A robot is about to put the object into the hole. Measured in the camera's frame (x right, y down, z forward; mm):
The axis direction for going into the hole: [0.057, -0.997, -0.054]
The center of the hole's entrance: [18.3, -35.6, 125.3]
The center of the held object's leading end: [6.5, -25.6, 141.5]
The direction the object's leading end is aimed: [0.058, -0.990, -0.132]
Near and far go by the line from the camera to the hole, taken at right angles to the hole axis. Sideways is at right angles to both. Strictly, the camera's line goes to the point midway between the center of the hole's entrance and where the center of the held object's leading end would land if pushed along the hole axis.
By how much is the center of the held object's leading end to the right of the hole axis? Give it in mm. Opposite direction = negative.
-12.4

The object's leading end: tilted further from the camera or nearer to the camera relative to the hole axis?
nearer

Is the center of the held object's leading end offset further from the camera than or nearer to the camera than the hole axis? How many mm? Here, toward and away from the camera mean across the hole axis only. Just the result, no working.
14.7 mm further
